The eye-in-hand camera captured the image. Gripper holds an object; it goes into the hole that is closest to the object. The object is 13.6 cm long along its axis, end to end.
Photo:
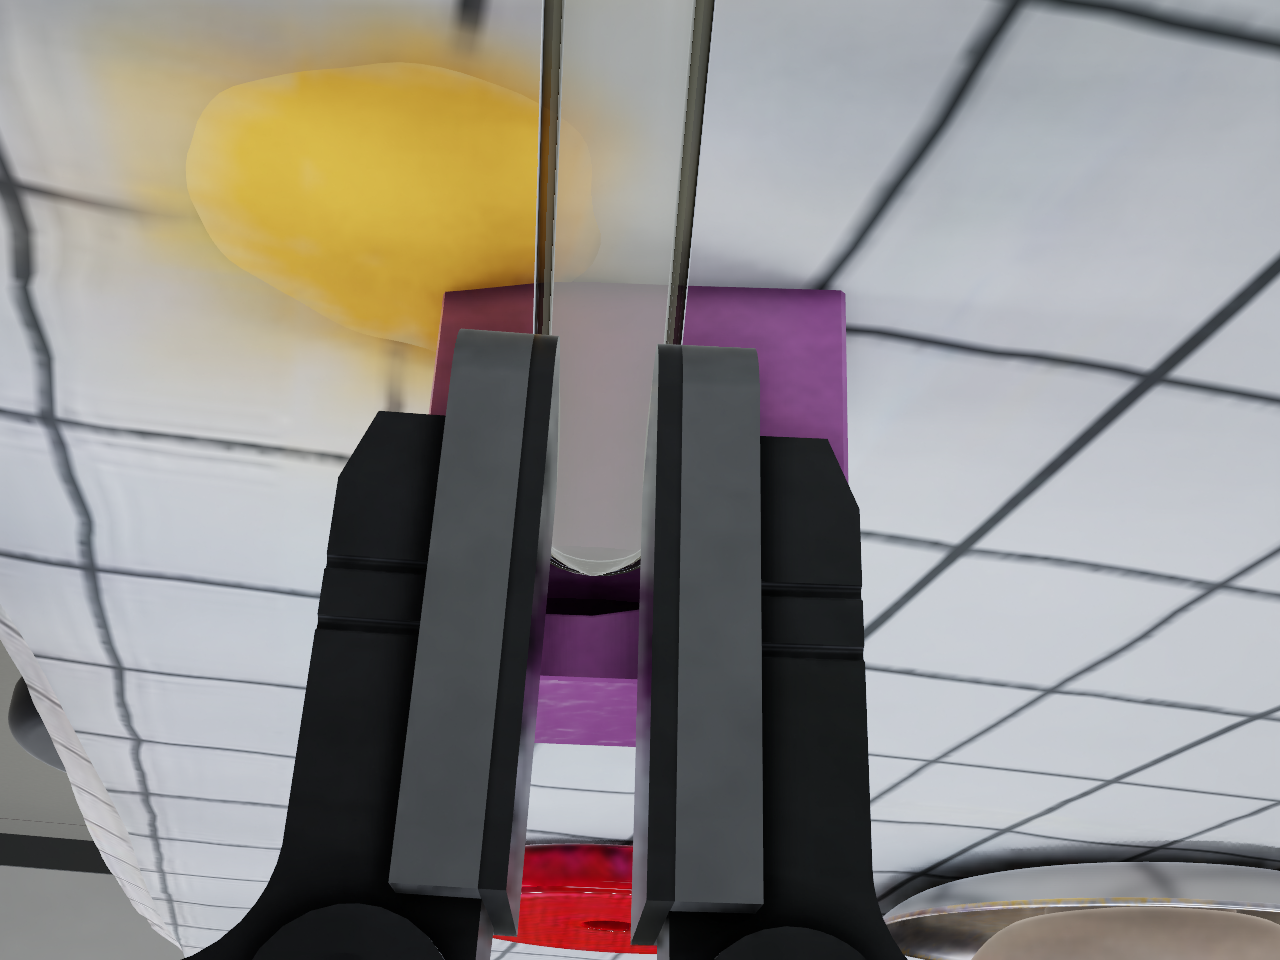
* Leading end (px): (592, 573)

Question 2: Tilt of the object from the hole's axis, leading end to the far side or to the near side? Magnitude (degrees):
Near side, 11 degrees

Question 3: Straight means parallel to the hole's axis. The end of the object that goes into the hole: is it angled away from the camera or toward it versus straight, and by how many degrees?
Toward the camera, 11°

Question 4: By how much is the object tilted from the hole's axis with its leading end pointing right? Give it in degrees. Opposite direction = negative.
-6
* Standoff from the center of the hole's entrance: 2 mm

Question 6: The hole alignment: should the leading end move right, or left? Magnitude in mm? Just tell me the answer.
Left, 2 mm

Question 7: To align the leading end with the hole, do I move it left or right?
Left
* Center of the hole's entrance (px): (570, 580)
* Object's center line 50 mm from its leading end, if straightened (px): (555, 228)
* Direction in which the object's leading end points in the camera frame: [-0.06, 0.62, 0.79]

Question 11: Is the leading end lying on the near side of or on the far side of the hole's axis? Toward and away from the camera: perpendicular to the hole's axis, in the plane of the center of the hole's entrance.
Near side

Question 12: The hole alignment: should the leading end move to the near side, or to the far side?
Far side
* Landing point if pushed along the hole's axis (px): (593, 584)
